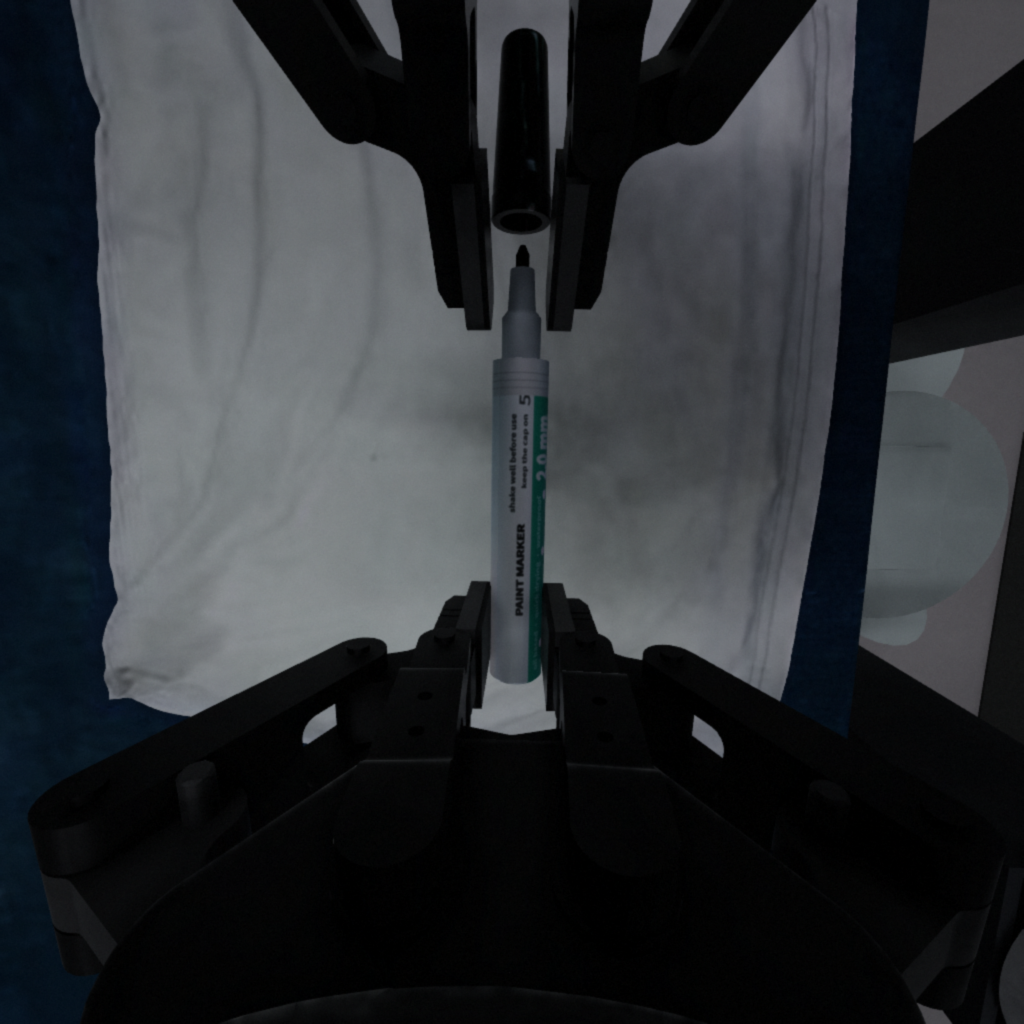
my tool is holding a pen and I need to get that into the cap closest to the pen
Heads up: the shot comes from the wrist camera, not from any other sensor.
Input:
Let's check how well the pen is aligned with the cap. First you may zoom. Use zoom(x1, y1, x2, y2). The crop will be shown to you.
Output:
zoom(420, 140, 620, 340)
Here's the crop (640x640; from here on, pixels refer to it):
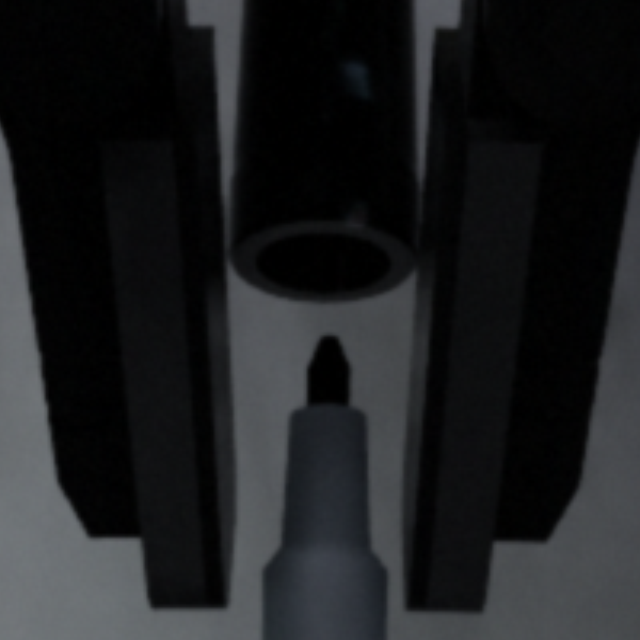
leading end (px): [329, 337]
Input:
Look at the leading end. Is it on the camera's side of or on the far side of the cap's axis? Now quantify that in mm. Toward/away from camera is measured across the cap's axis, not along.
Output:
far side, 1.7 mm
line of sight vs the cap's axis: 67°
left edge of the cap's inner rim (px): [255, 263]
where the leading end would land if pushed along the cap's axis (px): [330, 273]
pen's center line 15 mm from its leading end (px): [326, 518]
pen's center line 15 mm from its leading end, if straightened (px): [325, 517]
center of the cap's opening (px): [323, 263]
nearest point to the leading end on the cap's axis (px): [321, 329]
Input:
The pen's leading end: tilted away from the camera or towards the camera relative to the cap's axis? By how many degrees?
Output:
0°
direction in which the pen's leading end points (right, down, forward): [0.02, -0.99, -0.15]
